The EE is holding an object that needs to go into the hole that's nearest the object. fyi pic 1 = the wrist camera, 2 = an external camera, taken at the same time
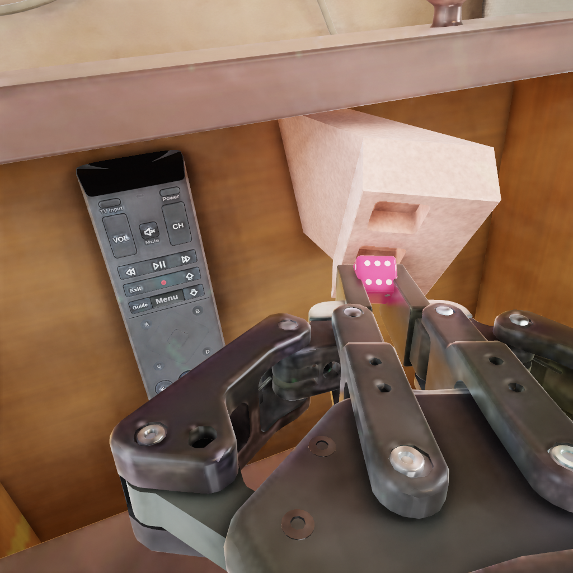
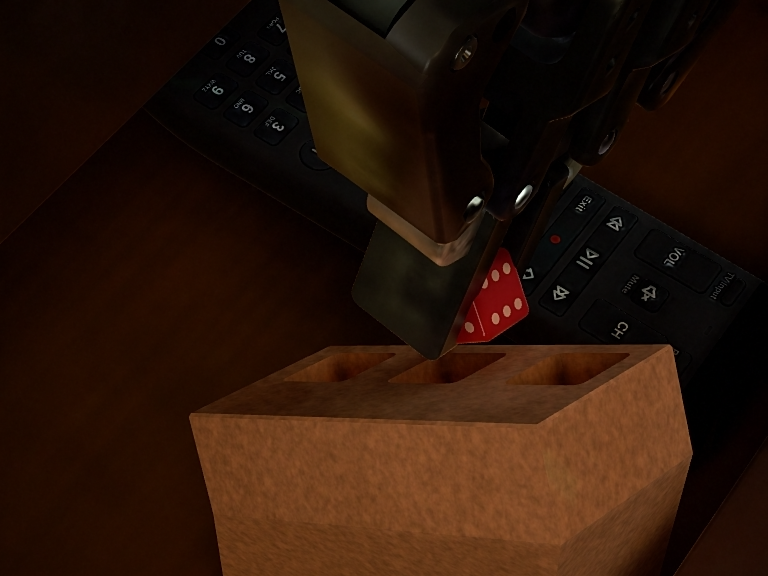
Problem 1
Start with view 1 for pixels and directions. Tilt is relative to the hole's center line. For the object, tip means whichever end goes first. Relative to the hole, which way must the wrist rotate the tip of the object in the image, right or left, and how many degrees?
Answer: Right, 4.1 degrees
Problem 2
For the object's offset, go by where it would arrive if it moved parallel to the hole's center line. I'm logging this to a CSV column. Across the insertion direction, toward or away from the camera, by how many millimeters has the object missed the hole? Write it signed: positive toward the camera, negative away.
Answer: 7.9
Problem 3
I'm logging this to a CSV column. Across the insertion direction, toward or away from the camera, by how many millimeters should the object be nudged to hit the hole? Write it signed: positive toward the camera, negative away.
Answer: -7.9
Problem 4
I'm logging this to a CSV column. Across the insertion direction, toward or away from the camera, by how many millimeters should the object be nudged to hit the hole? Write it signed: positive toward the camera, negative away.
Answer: -7.9
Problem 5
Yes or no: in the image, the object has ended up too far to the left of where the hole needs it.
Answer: Yes
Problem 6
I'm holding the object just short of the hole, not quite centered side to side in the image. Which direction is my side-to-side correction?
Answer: Rightward.
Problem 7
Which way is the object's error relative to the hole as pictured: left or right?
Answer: Left
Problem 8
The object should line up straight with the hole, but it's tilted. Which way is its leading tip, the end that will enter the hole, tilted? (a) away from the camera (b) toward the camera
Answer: b
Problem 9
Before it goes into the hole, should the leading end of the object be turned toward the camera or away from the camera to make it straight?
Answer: away
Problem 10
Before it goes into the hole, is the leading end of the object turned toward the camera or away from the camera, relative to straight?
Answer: toward
